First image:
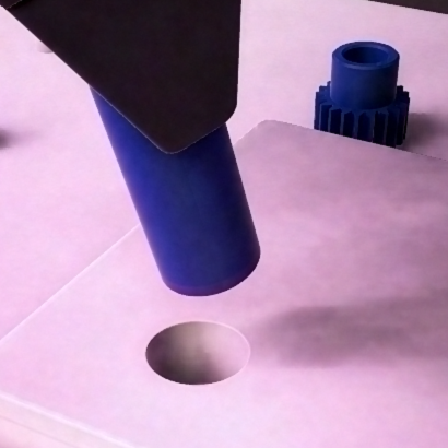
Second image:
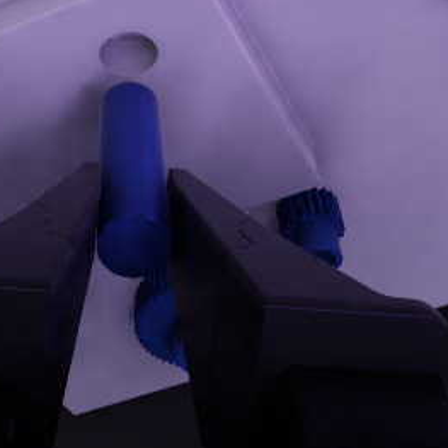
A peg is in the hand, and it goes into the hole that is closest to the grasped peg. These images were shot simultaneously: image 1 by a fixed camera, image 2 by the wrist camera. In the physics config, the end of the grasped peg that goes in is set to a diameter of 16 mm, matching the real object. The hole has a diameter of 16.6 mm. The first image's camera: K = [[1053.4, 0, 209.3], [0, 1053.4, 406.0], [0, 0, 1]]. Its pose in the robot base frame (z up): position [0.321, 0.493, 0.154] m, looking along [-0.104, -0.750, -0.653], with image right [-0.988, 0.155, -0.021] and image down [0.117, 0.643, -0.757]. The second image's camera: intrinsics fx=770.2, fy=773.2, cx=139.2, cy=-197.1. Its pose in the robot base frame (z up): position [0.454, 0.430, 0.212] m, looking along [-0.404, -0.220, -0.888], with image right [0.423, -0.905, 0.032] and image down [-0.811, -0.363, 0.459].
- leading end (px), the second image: (129,107)
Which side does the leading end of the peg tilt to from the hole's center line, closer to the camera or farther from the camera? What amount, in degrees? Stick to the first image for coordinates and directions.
8° farther
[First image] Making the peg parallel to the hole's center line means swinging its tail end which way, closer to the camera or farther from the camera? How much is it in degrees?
8° farther
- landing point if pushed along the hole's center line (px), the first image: (212,345)
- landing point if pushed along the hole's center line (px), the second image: (128,62)
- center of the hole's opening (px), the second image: (128,54)
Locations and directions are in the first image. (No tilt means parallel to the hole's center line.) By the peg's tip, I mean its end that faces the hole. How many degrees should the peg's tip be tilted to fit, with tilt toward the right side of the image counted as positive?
-13°
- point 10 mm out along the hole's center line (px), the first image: (195,300)
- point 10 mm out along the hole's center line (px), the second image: (129,81)
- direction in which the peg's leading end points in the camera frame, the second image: [-0.04, -0.21, 0.98]
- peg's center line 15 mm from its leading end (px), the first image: (185,185)
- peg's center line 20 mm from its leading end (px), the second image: (131,155)
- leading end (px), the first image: (210,262)
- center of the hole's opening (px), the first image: (197,351)
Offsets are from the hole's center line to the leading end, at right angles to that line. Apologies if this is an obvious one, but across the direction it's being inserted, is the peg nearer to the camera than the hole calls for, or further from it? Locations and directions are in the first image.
further
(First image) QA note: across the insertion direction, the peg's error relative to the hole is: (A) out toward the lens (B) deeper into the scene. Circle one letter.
B
